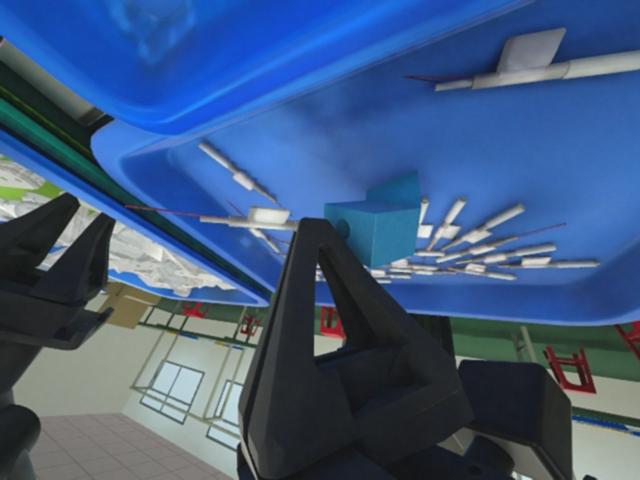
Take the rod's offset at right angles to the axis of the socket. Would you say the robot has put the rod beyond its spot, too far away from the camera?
Yes
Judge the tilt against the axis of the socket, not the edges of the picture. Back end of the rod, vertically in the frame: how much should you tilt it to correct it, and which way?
12°, down
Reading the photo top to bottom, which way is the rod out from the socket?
Toward the top
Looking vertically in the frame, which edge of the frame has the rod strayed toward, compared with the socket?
The top edge
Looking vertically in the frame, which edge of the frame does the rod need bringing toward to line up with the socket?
The bottom edge
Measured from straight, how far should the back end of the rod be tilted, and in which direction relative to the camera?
5°, toward the camera
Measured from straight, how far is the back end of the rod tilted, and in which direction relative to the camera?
5°, away from the camera
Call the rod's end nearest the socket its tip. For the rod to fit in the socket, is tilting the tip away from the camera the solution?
Yes
